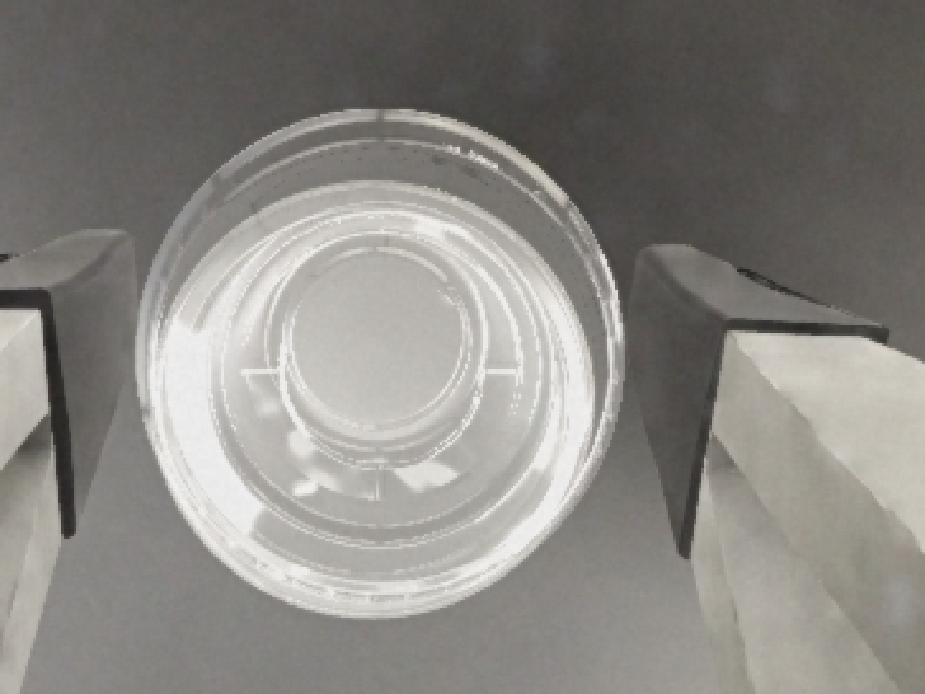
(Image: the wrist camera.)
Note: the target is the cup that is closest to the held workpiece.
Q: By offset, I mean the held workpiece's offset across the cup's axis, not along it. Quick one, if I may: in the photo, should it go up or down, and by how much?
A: Down, 5 mm

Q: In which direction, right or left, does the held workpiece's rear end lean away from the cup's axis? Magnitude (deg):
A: 0 degrees

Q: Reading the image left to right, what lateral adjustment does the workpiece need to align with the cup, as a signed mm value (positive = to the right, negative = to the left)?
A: -1 mm

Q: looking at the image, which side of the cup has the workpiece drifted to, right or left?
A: right

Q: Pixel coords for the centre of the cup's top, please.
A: (372, 404)

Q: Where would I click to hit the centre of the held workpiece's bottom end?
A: (381, 357)

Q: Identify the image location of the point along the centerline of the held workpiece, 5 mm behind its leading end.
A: (380, 367)

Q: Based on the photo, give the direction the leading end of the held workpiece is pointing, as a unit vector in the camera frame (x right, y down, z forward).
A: [-0.03, -0.07, 1.00]

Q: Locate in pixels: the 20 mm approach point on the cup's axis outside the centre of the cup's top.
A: (369, 455)

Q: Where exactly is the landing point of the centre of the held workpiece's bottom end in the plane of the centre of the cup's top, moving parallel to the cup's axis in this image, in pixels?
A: (381, 352)
